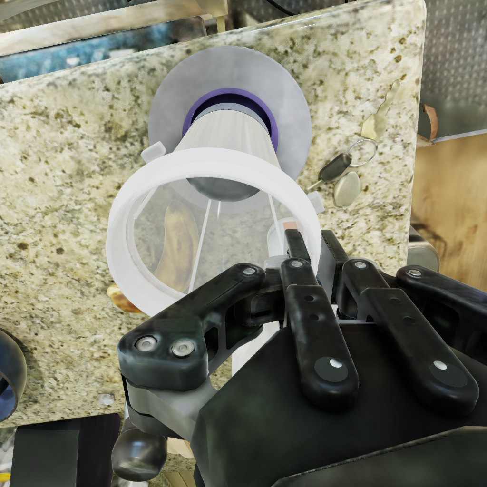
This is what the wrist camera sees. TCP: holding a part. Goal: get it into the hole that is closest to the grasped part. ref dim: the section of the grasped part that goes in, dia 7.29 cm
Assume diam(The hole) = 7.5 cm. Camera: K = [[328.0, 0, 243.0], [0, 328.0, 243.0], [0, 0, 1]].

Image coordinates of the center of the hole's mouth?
[230, 140]
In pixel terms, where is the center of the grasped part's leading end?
[229, 145]
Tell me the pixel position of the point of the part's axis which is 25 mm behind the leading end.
[227, 157]
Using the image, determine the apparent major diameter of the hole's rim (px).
89
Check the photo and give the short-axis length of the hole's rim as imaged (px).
86
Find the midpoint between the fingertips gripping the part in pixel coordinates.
[306, 247]
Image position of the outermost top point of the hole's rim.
[229, 93]
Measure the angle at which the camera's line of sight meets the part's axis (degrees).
20.5
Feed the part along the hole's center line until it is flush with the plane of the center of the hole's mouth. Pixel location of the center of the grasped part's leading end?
[229, 143]
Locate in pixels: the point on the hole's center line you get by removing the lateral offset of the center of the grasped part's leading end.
[230, 142]
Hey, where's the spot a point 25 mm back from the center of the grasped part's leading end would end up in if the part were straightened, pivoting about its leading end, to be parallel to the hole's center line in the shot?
[228, 154]
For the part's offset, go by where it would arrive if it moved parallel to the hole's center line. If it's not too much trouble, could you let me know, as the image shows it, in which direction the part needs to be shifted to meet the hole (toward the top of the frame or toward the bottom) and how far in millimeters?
Toward the top of the frame, 2.9 mm
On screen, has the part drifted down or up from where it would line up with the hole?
Down
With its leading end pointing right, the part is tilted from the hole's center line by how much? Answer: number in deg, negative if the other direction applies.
1.3
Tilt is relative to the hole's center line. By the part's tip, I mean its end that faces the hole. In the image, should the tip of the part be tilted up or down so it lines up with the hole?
down
